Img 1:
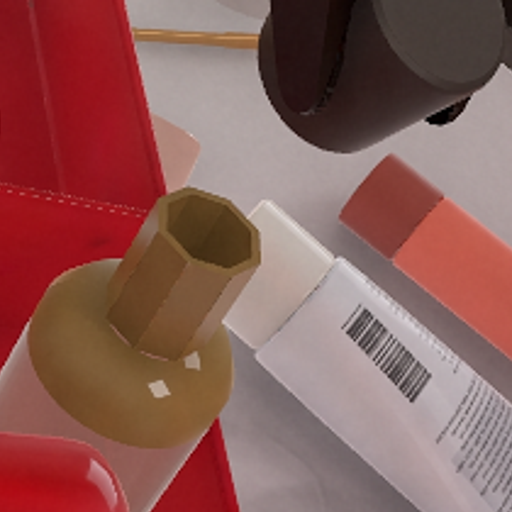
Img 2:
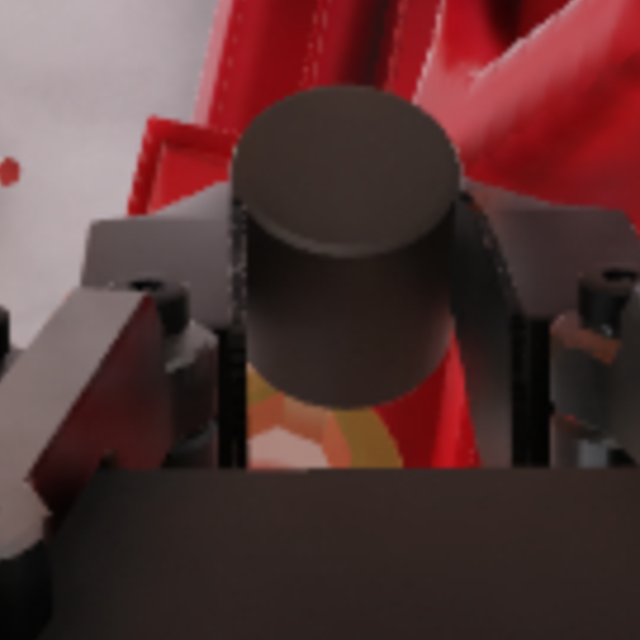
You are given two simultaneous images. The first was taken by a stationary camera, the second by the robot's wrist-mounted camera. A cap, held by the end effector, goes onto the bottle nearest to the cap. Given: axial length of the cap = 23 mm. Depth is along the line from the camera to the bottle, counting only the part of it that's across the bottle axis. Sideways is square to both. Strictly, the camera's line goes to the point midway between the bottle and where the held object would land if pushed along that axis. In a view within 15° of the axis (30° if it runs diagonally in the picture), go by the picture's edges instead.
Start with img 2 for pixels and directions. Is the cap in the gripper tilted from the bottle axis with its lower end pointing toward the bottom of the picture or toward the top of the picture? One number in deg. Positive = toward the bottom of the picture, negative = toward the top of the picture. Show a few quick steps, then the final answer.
Lower end at (342, 323)
20 mm back along its center line: (345, 186)
If it were straight, that would be at (359, 268)
The difference has a component of 87.5 px toward the top of the picture
At about 10.57 px/mm, that's 87.5 / 10.57 = 8.3 mm
Its top leans asin(8.3 / 20) = 25° that way, so its lower end points toward the bottom of the picture
Answer: 25

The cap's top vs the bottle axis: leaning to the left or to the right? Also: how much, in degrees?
left, 3°

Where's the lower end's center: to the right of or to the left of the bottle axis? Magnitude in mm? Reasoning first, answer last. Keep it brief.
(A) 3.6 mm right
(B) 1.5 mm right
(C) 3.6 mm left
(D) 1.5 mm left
Lower end at (342, 323), bottle at (286, 457)
Gap along the axis ≈ 36.7 mm
Pushed straight on, it lands at (317, 403)
Its miss has a component of 31.6 px to the right
Scale that way ≈ 8.8 px/mm
Offset = 31.6 / 8.8 = 3.6 mm
Answer: A

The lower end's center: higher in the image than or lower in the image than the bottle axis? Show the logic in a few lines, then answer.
Lower end at (342, 323), bottle at (286, 457)
Gap along the axis ≈ 36.7 mm
Pushed straight on, it lands at (317, 403)
Its miss has a component of 54.1 px toward the top of the picture
Scale that way ≈ 9.06 px/mm
Offset = 54.1 / 9.06 = 6.0 mm
Answer: higher
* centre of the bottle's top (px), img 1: (209, 230)
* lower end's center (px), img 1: (322, 75)
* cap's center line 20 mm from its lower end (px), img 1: (425, 15)
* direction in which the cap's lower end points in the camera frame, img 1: [-0.52, 0.24, 0.82]
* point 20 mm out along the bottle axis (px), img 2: (297, 419)
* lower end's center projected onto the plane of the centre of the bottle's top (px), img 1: (203, 261)
